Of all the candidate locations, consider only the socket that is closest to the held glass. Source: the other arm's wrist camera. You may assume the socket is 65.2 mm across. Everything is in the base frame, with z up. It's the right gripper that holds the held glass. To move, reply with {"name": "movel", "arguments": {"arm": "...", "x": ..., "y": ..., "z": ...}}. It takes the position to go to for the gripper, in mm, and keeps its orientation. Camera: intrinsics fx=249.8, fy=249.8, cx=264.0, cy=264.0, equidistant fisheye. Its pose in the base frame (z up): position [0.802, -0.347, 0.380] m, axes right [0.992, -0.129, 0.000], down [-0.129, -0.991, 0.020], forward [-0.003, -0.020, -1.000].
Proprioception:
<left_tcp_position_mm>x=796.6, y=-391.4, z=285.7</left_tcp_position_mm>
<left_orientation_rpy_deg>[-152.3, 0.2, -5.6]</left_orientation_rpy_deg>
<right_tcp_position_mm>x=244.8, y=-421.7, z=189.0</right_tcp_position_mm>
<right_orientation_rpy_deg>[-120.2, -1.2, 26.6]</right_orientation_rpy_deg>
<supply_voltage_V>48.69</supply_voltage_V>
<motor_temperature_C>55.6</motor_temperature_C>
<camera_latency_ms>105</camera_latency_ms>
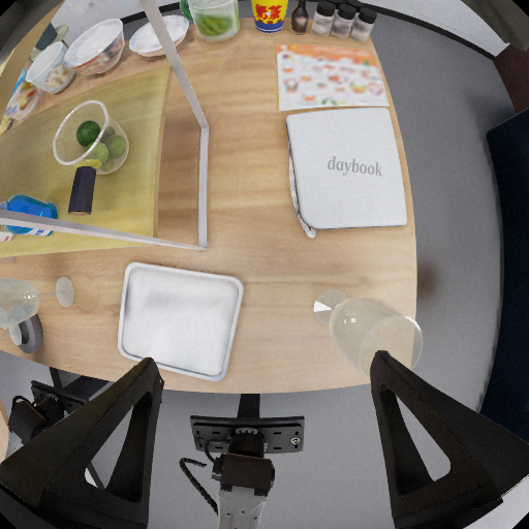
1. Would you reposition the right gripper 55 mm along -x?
{"name": "movel", "arguments": {"arm": "right", "x": 189.8, "y": -421.7, "z": 189.0}}
